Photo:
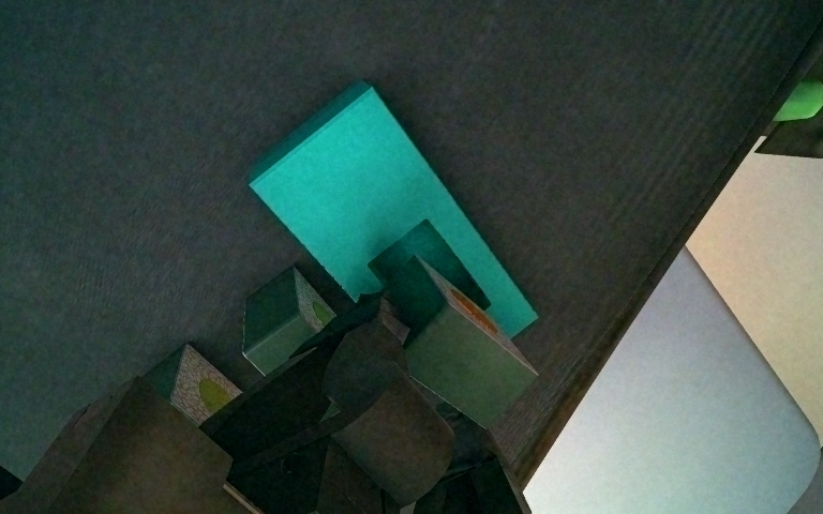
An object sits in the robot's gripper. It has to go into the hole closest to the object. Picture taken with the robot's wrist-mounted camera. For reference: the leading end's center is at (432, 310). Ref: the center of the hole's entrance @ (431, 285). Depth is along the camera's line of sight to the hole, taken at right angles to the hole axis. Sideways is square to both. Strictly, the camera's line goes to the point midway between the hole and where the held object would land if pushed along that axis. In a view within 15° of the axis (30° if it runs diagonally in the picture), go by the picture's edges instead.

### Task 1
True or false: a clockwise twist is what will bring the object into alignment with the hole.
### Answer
True
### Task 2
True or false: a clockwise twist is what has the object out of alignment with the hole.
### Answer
False
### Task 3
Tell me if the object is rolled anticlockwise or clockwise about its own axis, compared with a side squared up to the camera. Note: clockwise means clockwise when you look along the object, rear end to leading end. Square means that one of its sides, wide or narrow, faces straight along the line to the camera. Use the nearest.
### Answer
Anticlockwise
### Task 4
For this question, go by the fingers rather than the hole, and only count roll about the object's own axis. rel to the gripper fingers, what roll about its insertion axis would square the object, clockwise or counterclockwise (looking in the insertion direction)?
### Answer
clockwise
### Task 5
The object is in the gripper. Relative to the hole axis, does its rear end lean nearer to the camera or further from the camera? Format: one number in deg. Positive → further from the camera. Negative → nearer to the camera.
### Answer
-1
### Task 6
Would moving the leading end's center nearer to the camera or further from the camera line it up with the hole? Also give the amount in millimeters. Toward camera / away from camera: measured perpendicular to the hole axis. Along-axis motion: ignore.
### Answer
Nearer, 6 mm
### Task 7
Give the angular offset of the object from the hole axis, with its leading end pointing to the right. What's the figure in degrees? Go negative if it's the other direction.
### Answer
-1
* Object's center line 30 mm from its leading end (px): (461, 357)
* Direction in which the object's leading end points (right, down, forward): [-0.23, -0.34, 0.91]
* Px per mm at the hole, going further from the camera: 2.8
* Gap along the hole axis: 4 mm
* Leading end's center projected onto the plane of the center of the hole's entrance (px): (430, 305)
